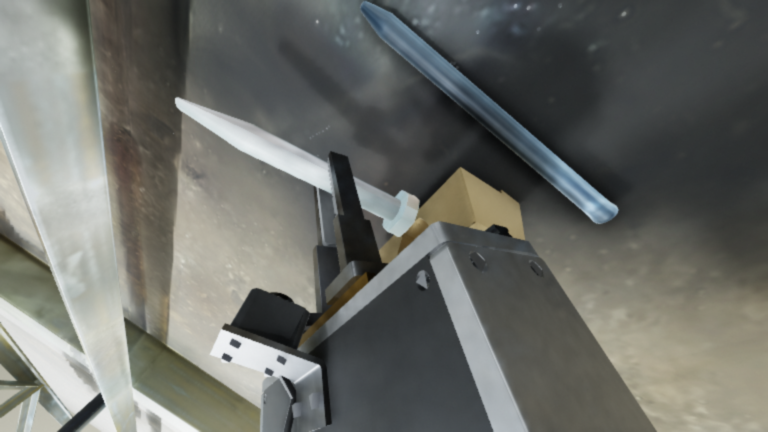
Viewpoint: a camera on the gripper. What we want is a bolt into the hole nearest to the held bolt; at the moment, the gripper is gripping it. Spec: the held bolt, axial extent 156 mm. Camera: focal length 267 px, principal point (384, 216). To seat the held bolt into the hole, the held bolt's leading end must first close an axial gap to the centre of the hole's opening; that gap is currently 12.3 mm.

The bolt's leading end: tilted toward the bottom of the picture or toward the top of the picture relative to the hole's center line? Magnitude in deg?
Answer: up, 1°
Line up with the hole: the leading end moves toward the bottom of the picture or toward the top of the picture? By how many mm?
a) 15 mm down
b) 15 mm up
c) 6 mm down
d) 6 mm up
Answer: a
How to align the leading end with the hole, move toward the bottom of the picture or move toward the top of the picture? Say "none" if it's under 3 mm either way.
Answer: down
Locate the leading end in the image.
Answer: (407, 217)
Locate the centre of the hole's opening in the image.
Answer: (412, 241)
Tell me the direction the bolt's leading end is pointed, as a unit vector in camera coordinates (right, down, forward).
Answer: [0.85, 0.41, 0.33]
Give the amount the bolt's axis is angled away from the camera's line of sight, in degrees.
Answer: 66°
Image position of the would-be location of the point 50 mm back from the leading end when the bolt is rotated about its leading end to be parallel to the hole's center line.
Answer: (348, 186)
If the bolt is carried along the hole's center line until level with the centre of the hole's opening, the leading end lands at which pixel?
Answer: (420, 223)
